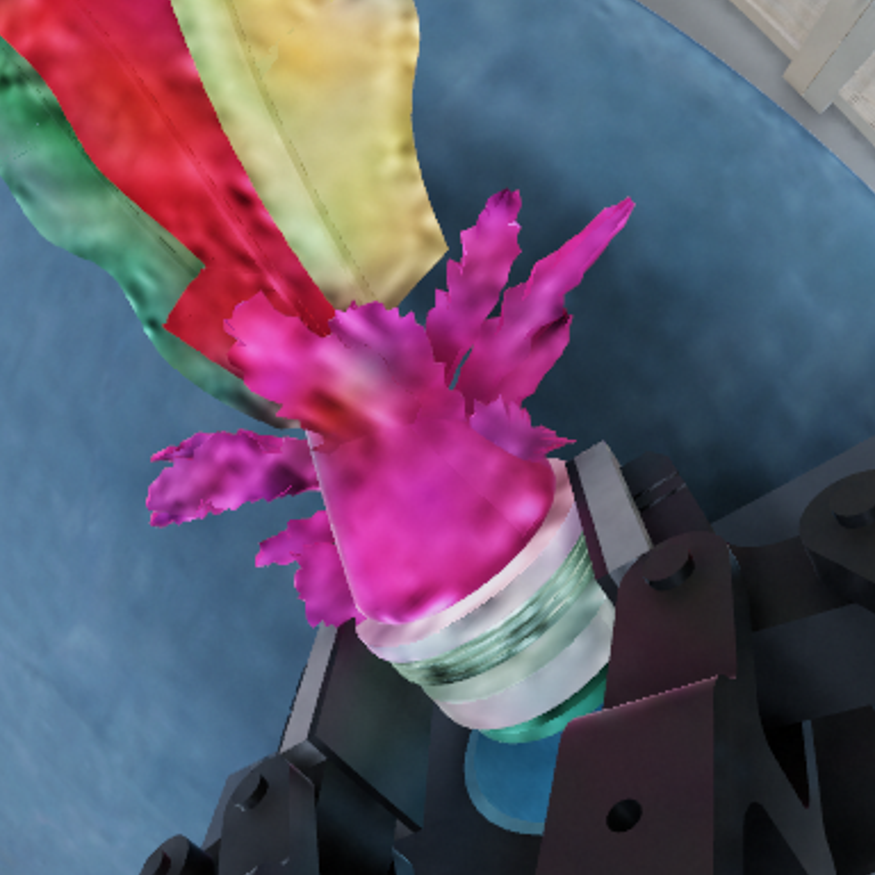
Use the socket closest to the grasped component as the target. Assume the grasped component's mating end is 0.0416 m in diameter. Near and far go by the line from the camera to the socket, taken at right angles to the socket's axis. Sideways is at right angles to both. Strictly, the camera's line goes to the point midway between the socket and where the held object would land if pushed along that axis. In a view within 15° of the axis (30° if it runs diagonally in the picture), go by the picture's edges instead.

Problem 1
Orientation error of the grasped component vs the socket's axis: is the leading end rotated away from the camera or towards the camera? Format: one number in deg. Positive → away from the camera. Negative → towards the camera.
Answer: +1
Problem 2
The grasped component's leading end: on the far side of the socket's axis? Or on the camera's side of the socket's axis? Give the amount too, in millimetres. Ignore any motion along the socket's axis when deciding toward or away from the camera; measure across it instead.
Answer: far side, 5.3 mm
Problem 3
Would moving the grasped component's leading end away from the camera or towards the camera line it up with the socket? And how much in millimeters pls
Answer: towards, 5.3 mm
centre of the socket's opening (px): [587, 704]
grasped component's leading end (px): [554, 661]
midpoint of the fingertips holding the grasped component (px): [494, 586]
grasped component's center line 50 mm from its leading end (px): [370, 427]
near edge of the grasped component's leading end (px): [594, 711]
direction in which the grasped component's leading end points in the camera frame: [0.51, 0.72, 0.47]
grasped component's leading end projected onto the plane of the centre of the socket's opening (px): [576, 690]
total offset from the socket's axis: 5.3 mm
